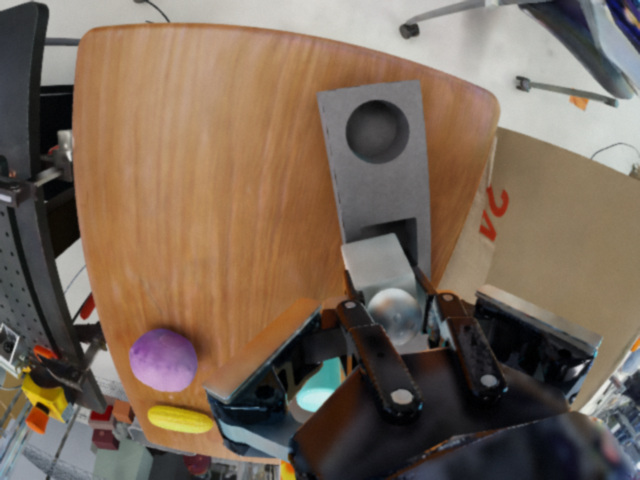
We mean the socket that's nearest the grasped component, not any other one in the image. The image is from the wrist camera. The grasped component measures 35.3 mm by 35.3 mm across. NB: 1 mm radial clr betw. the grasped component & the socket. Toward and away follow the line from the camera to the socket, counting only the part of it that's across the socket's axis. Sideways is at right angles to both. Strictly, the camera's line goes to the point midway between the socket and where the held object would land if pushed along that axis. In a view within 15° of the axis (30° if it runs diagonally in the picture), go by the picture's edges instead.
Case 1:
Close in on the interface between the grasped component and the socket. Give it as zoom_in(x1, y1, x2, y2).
zoom_in(270, 150, 490, 370)
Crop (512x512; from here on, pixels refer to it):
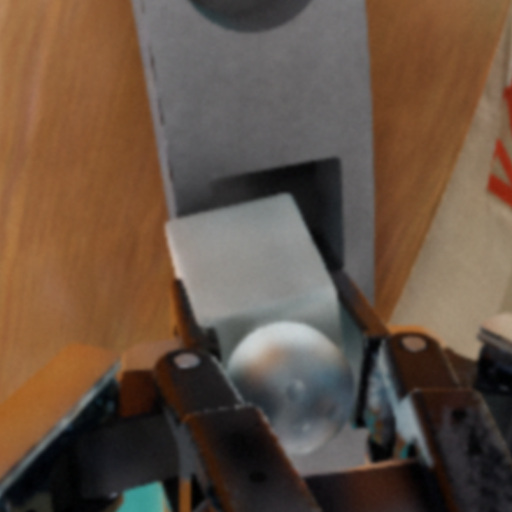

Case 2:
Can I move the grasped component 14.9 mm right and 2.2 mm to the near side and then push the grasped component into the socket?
Not yet. Swing the grasped component's tail end 10° to the far side, pivoting on its leading end. Roll it 3° clockwise, as seen from its tail end. Then make that move, and guide it straight in.

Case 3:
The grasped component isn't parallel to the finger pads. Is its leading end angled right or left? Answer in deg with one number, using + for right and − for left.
0
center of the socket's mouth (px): x=280, y=227
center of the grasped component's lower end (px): x=239, y=264
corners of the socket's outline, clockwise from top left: x=208, y=180, x=340, y=155, x=344, y=269, x=222, y=294
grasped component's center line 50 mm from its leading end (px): x=273, y=350
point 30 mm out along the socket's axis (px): x=311, y=285
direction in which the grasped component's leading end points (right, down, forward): [0.01, -0.29, 0.96]
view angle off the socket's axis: 33°
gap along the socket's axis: 4.8 mm
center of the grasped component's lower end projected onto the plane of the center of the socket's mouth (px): x=235, y=256
